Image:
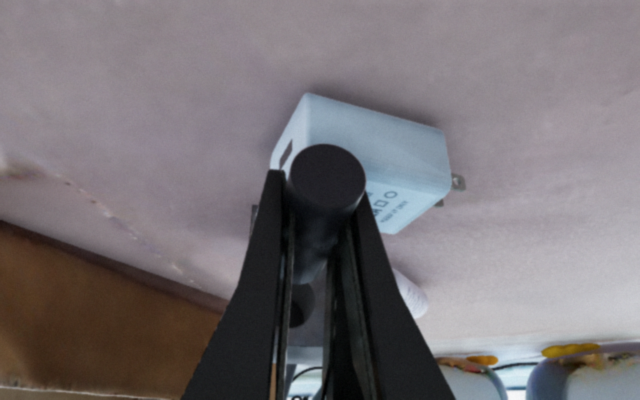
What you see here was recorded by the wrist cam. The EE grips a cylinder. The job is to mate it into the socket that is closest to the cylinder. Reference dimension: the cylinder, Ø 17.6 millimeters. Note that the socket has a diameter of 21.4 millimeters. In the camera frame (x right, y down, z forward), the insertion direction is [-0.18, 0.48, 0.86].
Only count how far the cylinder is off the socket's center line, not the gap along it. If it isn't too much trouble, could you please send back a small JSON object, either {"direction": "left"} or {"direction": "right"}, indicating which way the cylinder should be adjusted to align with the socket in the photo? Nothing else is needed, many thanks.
{"direction": "right"}
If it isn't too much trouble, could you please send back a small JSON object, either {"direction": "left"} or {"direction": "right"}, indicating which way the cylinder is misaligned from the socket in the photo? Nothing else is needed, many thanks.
{"direction": "left"}
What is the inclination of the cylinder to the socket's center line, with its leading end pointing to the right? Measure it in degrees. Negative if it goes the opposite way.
0
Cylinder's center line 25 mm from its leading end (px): [310, 224]
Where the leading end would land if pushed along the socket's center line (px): [285, 291]
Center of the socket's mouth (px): [287, 300]
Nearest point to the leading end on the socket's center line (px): [300, 268]
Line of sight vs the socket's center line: 18°
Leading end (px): [297, 258]
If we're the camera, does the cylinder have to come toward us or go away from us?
toward us
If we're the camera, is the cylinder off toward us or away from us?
away from us
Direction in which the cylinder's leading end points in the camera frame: [-0.19, 0.49, 0.85]
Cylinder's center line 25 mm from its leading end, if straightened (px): [309, 225]
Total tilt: 1°
